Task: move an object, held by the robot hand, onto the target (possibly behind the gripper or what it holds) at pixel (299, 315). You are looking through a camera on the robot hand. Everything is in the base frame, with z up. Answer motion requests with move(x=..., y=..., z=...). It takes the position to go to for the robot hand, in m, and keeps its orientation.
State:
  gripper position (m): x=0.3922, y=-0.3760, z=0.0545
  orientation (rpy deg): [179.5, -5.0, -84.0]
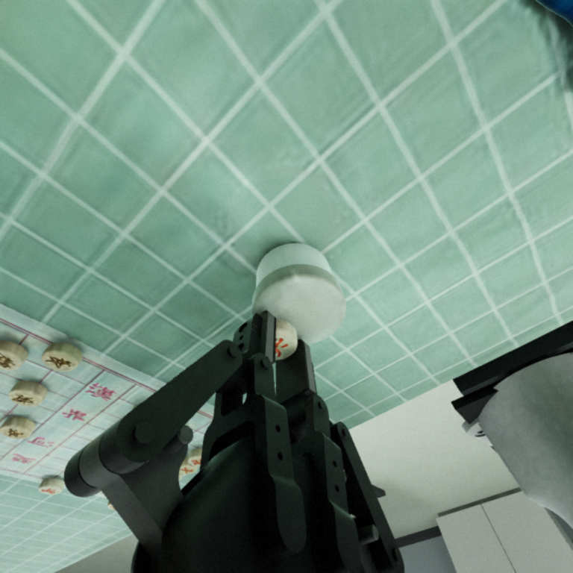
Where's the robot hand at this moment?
x=0.3922, y=-0.3760, z=0.0545
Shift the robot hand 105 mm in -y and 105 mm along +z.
move(x=0.3922, y=-0.4810, z=0.1595)
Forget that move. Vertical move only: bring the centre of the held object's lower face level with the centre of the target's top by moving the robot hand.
move(x=0.3922, y=-0.3760, z=0.0528)
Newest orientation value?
[179.5, -5.0, -84.0]
